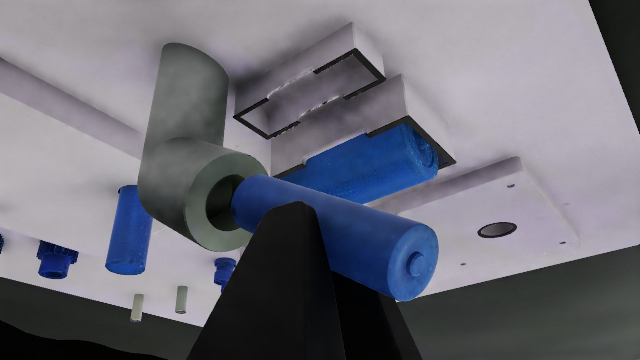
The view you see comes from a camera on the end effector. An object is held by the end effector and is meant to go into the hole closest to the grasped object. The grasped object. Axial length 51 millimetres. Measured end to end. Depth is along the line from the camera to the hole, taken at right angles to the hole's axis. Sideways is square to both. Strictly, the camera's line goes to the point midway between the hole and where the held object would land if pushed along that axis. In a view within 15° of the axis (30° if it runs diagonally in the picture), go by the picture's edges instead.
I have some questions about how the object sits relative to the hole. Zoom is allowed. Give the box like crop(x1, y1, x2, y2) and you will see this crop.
crop(160, 30, 430, 300)
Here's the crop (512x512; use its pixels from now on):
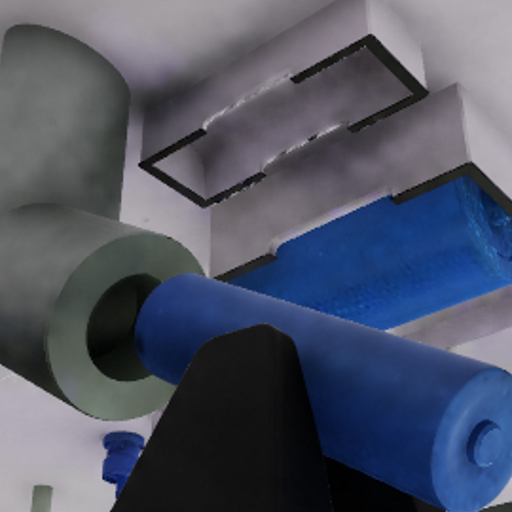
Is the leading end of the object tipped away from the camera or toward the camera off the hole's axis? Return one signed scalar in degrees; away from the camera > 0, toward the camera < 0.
1.3
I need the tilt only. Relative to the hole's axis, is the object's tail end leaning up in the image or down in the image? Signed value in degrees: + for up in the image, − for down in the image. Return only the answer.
0.8
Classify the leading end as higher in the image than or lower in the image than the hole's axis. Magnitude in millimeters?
higher, 2.6 mm
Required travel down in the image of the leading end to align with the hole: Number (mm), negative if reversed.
2.6
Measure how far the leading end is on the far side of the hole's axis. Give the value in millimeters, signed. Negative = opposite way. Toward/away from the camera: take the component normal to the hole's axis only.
-2.1
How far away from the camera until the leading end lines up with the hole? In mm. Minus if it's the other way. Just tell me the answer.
2.1
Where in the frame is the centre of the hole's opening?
[136, 328]
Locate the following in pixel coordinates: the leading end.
[179, 326]
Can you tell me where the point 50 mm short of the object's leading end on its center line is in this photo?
[483, 440]
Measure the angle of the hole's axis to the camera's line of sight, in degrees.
35.8°
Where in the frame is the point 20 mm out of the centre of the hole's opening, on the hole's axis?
[222, 365]
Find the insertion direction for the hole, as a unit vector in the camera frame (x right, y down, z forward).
[-0.67, -0.20, 0.72]
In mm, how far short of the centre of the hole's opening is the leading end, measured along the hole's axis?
11.6 mm
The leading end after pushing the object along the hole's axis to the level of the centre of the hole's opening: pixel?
[132, 307]
